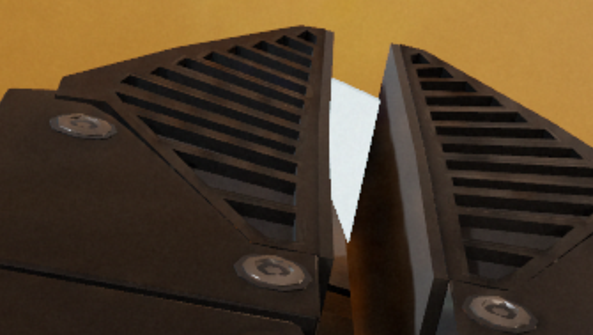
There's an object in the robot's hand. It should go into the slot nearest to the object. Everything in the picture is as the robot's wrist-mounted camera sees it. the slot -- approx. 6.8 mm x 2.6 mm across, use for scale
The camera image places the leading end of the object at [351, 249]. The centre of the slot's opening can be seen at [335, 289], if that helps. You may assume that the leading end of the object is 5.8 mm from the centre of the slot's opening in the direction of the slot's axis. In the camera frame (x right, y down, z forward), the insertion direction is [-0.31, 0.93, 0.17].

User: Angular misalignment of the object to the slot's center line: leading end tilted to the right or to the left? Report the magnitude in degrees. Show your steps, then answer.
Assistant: Leading end at [351, 249]
20 mm back along its center line: [337, 97]
If it were straight, that would be at [401, 103]
The difference has a component of 62.2 px to the left
At about 8.05 px/mm, that's 62.2 / 8.05 = 7.7 mm
Its back end leans asin(7.7 / 20) = 23° that way, so its leading end points to the right
=> Right, 23 degrees
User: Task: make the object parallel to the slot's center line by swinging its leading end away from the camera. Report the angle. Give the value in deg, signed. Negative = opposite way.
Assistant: -4
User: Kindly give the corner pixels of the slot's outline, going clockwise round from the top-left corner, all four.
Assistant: [310, 278], [360, 293], [361, 300], [310, 285]
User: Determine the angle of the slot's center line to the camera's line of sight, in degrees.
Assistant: 70 degrees
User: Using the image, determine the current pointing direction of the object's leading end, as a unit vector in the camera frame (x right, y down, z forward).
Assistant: [0.09, 0.97, 0.22]
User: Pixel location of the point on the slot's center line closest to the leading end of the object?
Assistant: [349, 248]
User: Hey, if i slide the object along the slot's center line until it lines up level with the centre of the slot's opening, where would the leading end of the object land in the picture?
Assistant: [337, 290]
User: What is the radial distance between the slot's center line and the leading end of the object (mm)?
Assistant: 0.3 mm
